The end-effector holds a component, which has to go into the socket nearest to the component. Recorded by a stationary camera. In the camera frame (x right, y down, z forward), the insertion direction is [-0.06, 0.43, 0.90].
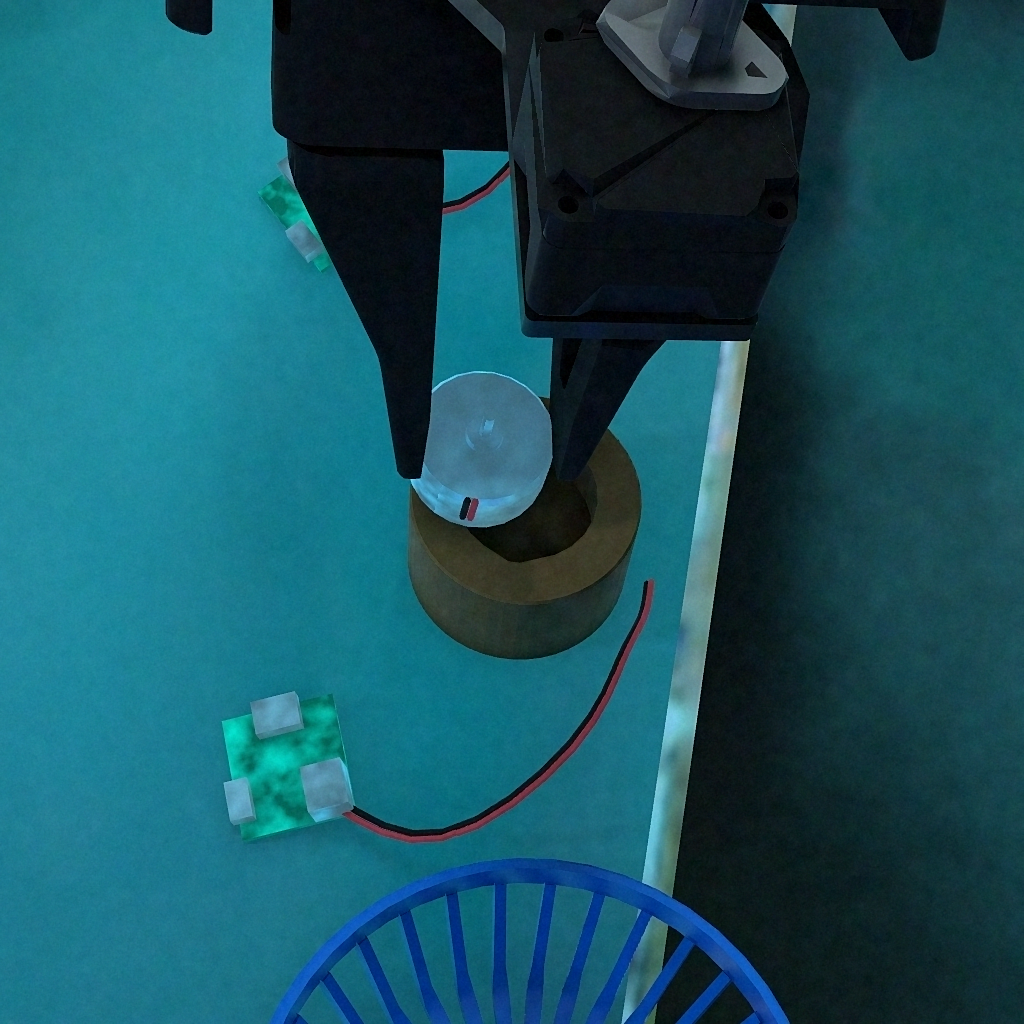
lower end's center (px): [477, 461]
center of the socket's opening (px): [526, 496]
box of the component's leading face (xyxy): [407, 396, 546, 527]
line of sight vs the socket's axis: 26.0°
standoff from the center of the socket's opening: 6.2 mm
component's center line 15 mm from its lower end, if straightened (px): [480, 420]
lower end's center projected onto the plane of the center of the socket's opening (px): [475, 477]

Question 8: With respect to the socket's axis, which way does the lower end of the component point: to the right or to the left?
left

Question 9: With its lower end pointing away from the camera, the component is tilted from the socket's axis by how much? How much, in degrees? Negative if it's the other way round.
5.3

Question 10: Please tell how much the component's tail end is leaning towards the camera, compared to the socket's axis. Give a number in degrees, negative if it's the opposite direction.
5.3

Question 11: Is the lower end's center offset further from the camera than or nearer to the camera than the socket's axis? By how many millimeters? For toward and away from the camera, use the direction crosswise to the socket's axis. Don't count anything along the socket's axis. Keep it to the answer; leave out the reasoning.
2.4 mm further

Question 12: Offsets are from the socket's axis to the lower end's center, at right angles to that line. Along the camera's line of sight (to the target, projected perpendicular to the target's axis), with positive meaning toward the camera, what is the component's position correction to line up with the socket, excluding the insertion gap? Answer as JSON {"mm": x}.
{"mm": 2.4}

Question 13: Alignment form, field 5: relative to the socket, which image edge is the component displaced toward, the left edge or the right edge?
Left edge
